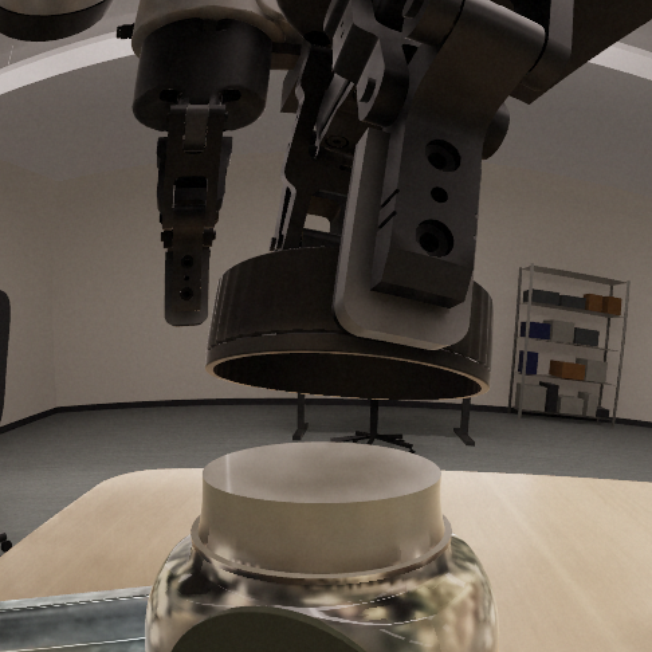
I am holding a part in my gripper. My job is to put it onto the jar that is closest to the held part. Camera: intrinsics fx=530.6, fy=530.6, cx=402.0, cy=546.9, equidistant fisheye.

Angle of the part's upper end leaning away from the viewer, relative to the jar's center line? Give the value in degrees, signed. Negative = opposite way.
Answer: 14
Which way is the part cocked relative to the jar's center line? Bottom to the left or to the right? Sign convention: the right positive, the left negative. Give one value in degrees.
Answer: -3
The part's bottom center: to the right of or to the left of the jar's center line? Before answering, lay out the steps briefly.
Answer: Bottom at [347, 380], jar at [321, 465]
Gap along the axis ≈ 19.6 mm
Pushed straight on, it lands at [344, 465]
Its miss has a component of 23.1 px to the right
Scale that way ≈ 4.31 px/mm
Offset = 23.1 / 4.31 = 5.4 mm
Answer: Right
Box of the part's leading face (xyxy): [205, 351, 488, 400]
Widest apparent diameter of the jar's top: 239 px
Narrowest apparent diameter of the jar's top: 62 px
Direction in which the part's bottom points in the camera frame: [-0.08, 0.99, 0.15]
